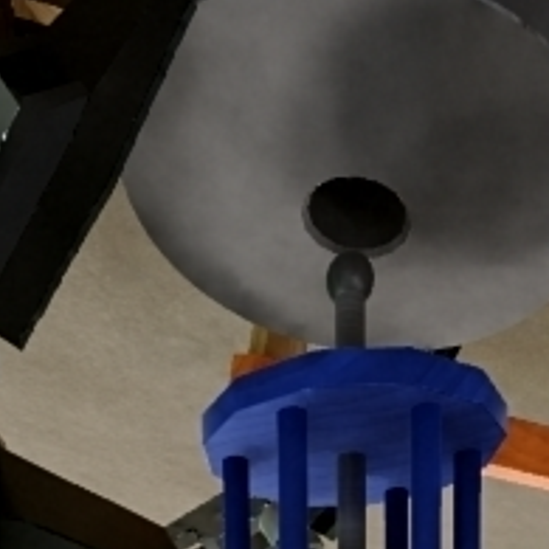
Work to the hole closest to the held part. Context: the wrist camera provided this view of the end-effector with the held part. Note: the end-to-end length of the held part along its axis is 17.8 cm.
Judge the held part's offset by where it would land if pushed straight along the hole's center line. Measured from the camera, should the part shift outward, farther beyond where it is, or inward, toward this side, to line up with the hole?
Outward
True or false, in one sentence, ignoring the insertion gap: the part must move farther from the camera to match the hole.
True, it must move farther from the camera.
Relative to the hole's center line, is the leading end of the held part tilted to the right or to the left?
Left
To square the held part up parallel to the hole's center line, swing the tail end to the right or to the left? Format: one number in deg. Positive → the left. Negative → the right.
10
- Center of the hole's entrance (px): (356, 220)
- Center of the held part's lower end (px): (349, 254)
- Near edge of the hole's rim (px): (362, 180)
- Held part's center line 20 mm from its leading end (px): (350, 382)
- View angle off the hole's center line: 55°
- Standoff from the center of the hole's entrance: 8.2 mm
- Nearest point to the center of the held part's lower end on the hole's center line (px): (348, 271)
